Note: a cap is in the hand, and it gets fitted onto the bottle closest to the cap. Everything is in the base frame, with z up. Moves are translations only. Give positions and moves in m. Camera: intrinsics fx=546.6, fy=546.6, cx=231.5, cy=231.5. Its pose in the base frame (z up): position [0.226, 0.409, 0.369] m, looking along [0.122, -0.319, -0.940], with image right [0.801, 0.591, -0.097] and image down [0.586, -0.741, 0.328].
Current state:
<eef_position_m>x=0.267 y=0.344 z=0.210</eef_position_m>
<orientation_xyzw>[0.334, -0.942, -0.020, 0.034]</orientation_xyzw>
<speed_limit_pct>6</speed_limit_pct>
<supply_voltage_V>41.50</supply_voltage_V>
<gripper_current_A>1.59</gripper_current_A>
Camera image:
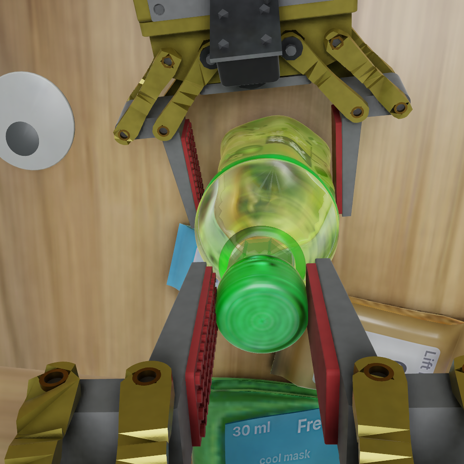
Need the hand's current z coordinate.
0.210 m

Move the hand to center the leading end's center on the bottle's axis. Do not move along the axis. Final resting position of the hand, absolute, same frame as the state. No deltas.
x=0.266 y=0.344 z=0.210
